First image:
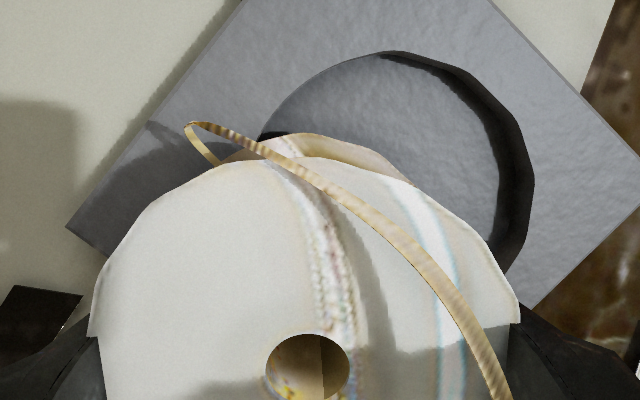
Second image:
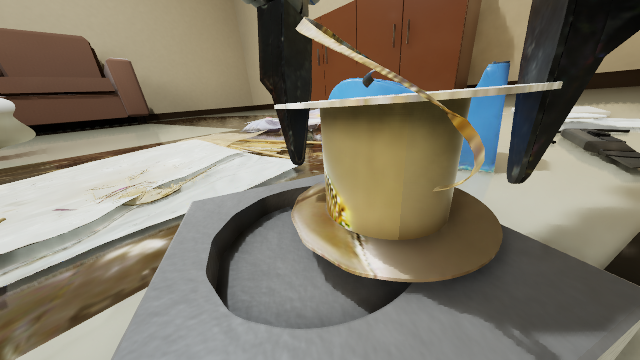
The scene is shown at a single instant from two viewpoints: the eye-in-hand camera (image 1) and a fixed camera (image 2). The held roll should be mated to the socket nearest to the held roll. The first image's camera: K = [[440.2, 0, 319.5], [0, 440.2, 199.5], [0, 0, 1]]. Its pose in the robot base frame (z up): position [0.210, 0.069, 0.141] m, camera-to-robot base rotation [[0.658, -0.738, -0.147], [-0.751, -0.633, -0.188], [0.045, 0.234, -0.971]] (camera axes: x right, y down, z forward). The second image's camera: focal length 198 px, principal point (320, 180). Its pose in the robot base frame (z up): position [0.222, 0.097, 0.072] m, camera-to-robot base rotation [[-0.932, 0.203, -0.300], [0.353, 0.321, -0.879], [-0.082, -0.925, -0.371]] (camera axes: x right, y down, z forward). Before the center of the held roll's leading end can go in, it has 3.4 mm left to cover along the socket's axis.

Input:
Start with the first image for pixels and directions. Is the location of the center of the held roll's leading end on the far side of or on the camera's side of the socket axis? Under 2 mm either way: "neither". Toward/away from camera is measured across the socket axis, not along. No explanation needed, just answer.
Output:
Far side
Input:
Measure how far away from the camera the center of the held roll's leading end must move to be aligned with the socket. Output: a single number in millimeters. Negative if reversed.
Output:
-10.0
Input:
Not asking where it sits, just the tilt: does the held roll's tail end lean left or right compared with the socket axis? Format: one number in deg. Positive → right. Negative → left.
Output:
-0.3
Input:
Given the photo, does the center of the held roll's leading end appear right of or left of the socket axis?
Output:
Left
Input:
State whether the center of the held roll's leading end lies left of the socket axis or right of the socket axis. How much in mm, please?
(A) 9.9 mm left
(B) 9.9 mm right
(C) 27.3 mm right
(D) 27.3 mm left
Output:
D
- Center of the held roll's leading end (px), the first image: (307, 274)
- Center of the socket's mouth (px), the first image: (390, 205)
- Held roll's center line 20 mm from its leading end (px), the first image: (308, 309)
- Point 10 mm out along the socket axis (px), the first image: (398, 215)
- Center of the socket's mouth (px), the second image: (314, 224)
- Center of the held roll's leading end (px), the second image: (381, 205)
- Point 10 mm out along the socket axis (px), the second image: (311, 202)
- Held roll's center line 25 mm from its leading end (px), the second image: (383, 147)
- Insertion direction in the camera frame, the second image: [0.08, 0.92, 0.37]
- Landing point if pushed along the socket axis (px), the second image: (381, 212)
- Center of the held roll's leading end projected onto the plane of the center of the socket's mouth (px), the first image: (307, 269)
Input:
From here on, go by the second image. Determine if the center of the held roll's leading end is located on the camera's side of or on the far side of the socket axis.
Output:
Far side
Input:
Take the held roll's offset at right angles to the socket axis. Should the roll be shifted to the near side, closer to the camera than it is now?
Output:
Yes
